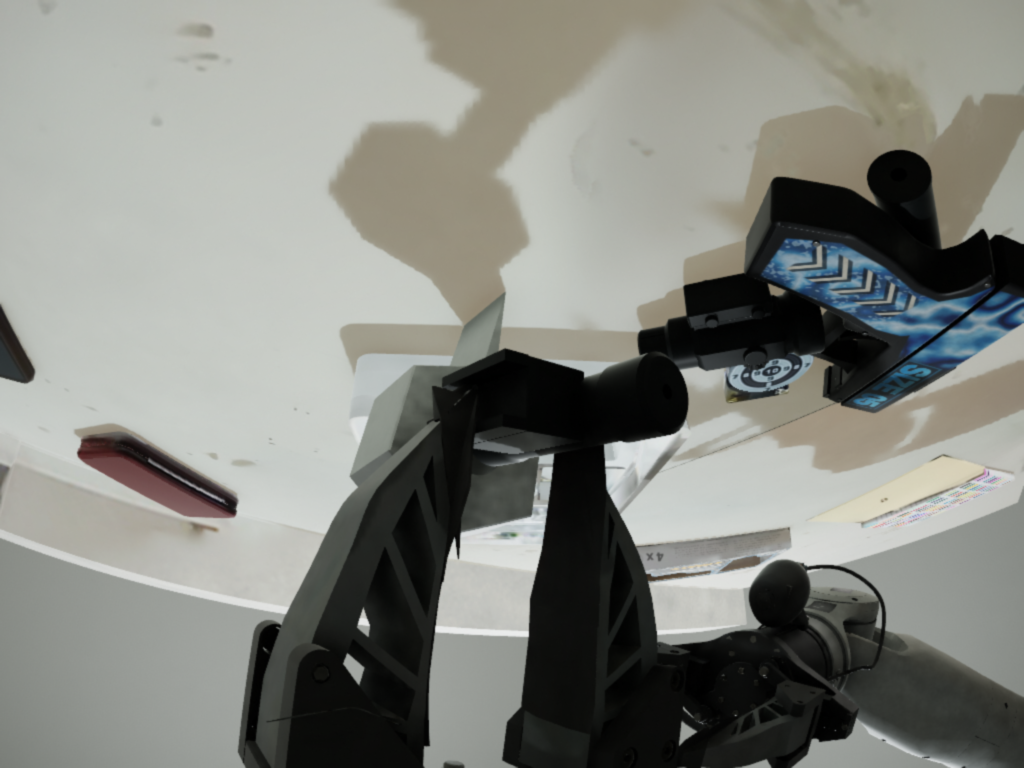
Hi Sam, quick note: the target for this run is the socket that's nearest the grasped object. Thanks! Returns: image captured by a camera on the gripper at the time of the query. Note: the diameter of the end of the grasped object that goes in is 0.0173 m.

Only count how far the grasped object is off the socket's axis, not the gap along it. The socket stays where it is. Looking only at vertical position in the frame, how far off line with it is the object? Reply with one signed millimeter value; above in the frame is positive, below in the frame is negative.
-0.8 mm
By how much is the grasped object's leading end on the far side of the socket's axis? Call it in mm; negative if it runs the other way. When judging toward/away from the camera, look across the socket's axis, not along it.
-2.8
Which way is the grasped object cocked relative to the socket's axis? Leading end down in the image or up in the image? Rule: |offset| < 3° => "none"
up
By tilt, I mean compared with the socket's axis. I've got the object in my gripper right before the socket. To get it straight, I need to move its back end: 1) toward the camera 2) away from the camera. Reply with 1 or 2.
2
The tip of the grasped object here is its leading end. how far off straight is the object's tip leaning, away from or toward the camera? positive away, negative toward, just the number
+8.5°
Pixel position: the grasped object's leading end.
(490,436)
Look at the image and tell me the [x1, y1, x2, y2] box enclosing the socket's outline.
[445, 410, 501, 475]
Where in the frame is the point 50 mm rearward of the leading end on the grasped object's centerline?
(617,404)
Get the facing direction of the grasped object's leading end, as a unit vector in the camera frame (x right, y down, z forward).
[-0.59, 0.22, 0.78]
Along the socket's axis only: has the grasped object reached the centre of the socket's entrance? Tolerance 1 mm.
no
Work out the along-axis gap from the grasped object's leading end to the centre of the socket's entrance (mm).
10.6 mm
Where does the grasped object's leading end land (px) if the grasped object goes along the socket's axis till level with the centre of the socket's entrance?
(469,448)
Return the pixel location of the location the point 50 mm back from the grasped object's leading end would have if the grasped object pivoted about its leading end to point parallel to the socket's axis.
(619,365)
